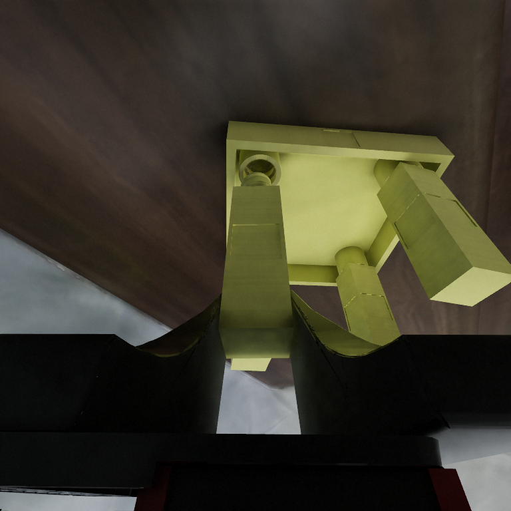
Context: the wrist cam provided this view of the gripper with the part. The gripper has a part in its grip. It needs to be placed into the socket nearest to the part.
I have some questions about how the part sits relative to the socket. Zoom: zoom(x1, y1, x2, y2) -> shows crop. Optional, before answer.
zoom(180, 120, 330, 270)
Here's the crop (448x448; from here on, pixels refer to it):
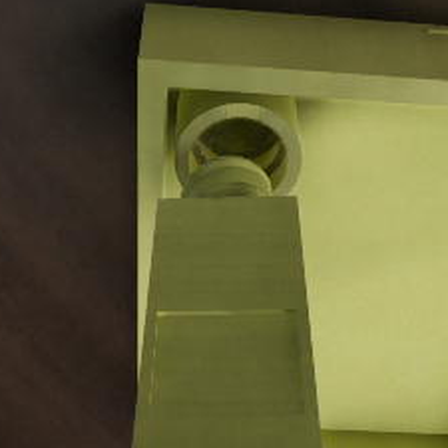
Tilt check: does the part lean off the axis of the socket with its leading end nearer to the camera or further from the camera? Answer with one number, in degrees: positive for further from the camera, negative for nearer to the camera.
1
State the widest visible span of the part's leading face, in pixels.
84
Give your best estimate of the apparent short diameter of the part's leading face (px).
72
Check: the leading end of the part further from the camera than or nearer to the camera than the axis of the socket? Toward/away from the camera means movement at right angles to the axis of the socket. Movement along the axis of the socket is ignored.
further
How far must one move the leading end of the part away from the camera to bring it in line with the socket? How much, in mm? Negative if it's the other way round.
-2.7
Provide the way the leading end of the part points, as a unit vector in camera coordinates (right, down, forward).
[0.00, -0.74, 0.68]
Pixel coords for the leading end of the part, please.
(229, 190)
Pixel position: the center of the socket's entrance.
(238, 163)
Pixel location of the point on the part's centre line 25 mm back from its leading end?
(229, 252)
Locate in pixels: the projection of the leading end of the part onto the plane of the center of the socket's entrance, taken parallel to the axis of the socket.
(229, 172)
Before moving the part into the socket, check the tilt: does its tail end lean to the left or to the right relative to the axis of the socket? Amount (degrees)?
1° left
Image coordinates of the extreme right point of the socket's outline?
(288, 161)
